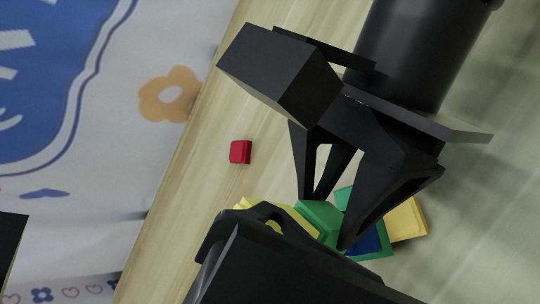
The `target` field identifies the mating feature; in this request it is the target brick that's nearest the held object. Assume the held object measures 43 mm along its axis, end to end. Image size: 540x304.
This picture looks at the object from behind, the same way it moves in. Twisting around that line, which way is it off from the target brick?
Counterclockwise.

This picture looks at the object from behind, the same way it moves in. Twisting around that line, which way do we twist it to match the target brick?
Clockwise.

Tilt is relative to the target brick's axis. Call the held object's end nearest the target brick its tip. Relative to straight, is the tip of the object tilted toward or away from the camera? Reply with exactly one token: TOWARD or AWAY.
TOWARD

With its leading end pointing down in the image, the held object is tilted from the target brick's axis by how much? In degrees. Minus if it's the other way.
+7

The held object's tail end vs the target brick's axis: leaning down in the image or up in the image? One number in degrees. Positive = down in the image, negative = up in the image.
-7

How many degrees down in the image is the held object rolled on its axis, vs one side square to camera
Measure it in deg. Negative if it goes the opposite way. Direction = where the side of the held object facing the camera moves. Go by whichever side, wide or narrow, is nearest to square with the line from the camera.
+31

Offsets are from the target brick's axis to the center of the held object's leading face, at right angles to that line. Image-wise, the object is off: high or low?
Low

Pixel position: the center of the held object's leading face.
[293, 240]

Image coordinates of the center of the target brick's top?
[297, 234]

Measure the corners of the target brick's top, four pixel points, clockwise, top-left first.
[294, 204], [322, 231], [301, 265], [275, 236]

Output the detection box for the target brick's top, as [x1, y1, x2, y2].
[275, 204, 322, 265]

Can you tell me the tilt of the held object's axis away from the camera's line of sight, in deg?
46 deg

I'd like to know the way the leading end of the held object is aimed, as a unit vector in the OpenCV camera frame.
[0.76, 0.24, 0.60]

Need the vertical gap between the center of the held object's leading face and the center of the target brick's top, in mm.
4 mm

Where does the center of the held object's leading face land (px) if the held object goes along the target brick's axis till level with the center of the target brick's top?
[297, 239]

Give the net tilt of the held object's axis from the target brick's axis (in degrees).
9 deg
